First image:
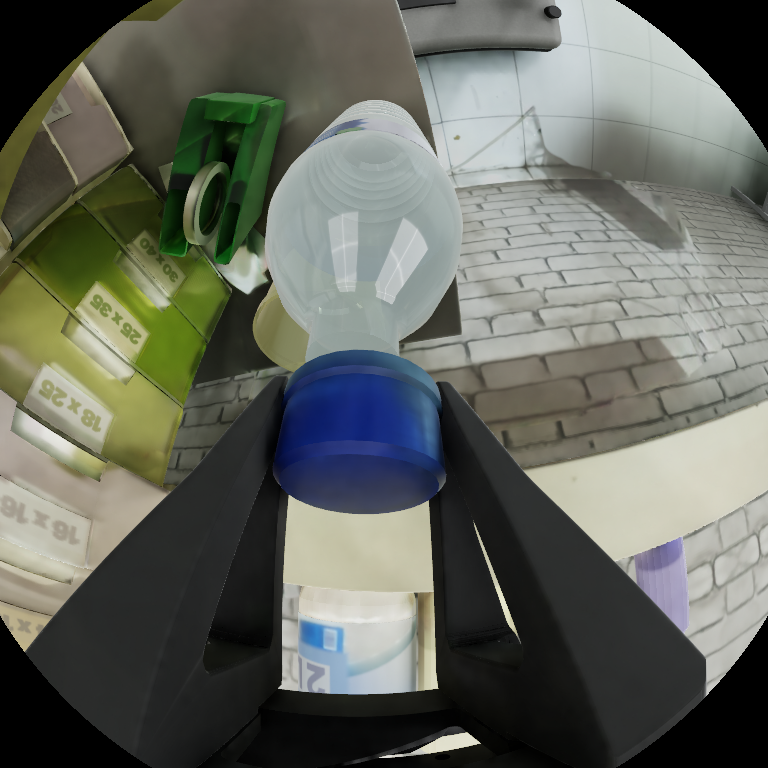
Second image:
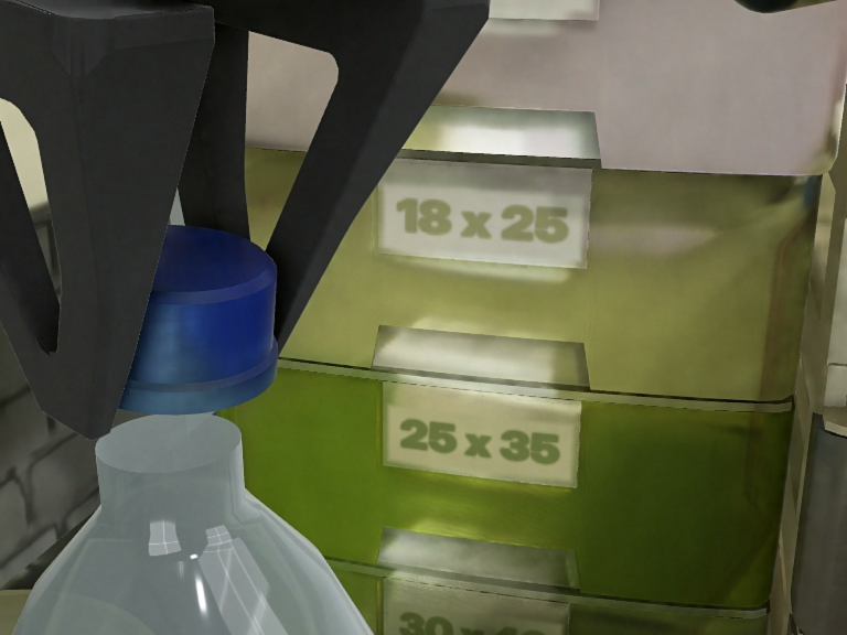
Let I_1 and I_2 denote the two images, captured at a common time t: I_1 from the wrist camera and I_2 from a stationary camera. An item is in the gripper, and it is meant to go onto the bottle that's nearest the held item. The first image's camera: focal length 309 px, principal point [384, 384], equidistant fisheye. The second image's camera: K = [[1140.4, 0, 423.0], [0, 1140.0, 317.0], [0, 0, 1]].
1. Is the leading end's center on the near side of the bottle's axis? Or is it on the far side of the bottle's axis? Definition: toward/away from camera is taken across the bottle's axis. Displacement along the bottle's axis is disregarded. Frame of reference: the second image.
Near side
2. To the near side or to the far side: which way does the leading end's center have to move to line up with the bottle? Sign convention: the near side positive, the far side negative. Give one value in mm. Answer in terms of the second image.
-7.3
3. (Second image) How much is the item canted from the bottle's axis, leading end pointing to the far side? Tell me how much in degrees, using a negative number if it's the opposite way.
6
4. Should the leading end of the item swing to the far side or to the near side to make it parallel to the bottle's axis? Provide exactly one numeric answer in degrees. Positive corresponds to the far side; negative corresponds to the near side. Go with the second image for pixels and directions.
-6
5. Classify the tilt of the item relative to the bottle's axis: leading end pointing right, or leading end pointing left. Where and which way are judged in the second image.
Left
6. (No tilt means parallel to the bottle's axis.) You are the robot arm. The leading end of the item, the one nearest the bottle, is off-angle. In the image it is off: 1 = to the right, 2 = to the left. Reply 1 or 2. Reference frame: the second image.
2
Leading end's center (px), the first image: [362, 407]
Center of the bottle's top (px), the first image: [352, 363]
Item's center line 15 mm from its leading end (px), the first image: [359, 468]
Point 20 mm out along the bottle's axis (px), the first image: [347, 430]
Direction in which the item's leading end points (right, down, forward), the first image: [-0.01, -0.75, 0.66]
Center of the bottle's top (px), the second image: [168, 440]
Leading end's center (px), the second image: [173, 365]
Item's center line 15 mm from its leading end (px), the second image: [174, 284]
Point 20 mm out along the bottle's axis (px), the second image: [160, 337]
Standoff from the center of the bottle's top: 17.4 mm
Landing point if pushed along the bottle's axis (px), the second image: [180, 456]
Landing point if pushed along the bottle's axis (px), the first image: [364, 348]
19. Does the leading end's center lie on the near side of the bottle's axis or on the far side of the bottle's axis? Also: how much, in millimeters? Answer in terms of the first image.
6.9 mm to the near side
